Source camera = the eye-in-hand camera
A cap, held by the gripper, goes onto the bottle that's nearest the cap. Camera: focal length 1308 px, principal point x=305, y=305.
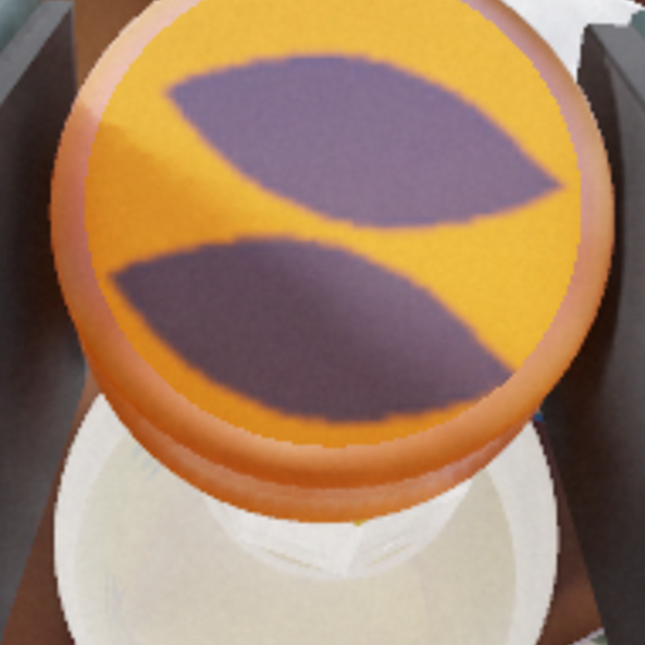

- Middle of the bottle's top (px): x=347, y=385
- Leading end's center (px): x=323, y=275
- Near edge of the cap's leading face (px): x=262, y=516
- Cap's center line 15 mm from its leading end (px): x=330, y=220
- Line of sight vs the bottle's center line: 18°
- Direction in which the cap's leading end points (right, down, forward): [-0.02, 0.19, 0.98]

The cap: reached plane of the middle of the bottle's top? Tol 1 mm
No
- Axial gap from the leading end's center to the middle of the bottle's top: 30.1 mm
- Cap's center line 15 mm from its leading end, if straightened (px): x=341, y=179
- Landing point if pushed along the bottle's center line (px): x=299, y=400

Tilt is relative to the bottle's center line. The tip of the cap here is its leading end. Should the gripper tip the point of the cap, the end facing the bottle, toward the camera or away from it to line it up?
Toward the camera

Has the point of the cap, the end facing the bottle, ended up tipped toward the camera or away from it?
Away from it

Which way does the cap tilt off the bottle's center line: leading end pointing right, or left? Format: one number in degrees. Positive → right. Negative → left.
0

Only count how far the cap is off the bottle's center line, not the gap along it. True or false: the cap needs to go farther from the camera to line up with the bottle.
True

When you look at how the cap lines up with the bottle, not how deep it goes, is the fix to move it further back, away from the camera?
Yes
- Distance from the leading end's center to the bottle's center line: 4.7 mm
